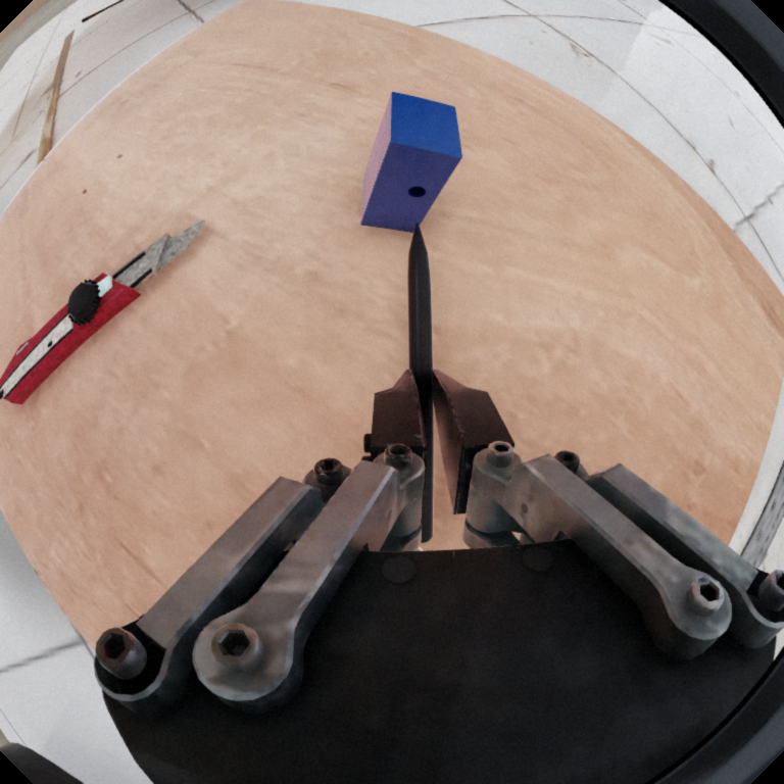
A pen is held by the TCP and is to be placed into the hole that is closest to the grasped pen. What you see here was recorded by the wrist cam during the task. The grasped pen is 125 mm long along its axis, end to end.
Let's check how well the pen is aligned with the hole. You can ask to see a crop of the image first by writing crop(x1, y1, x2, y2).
crop(320, 150, 470, 300)
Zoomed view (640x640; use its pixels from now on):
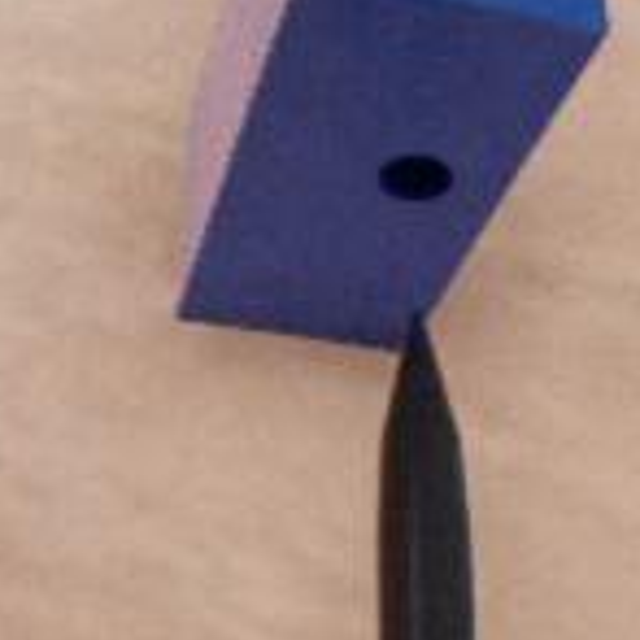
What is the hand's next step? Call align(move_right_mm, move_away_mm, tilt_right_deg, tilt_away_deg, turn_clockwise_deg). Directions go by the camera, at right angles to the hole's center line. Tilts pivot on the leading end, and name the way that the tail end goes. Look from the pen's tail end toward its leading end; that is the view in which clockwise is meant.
align(0.2, -1.8, -1, -7, 0)
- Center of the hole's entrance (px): [415, 178]
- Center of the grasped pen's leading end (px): [416, 310]
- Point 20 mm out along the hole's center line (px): [419, 341]
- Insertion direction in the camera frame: [0.01, -0.99, 0.14]
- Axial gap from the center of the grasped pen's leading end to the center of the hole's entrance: 15 mm
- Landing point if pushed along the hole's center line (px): [413, 190]
